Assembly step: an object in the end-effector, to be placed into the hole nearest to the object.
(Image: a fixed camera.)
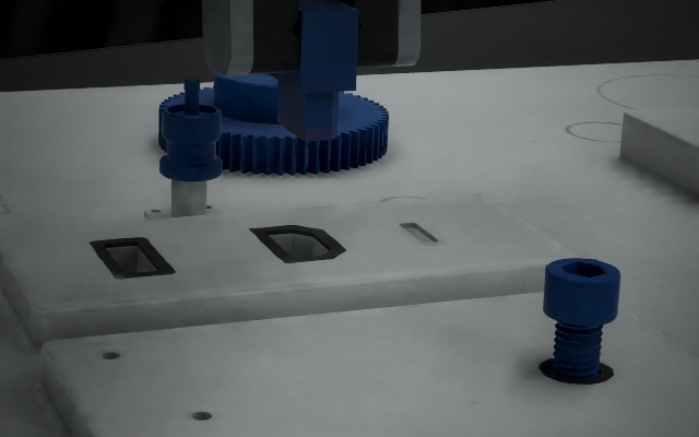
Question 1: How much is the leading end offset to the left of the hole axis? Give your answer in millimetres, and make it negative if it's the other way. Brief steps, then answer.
Leading end at (308, 130), hole at (300, 242)
Gap along the axis ≈ 25.4 mm
Pushed straight in, it lands at (304, 247)
Its miss has a component of 4.8 px to the right
Scale that way ≈ 4.74 px/mm
Offset = 4.8 / 4.74 = 1.0 mm
Answer: -1.0
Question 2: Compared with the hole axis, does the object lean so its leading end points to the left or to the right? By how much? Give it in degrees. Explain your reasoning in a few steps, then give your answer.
Leading end at (308, 130)
20 mm back along its center line: (311, 34)
If it were straight, that would be at (311, 34)
The difference has a component of 0.2 px to the left
At about 4.94 px/mm, that's 0.2 / 4.94 = 0.0 mm
Its upper end leans asin(0.0 / 20) = 0° that way
Answer: 0°
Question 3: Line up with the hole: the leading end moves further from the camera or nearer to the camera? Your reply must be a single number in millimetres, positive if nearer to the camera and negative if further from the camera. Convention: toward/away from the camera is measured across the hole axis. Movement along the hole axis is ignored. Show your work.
Leading end at (308, 130), hole at (300, 242)
Gap along the axis ≈ 25.4 mm
Pushed straight in, it lands at (304, 247)
Its miss has a component of 4.9 px nearer to the camera
Scale that way ≈ 1.49 px/mm
Offset = 4.9 / 1.49 = 3.3 mm
Answer: -3.3
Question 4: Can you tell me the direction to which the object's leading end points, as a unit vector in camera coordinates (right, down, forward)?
[-0.03, 0.96, 0.29]
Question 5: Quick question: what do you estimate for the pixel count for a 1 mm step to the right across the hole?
4.7
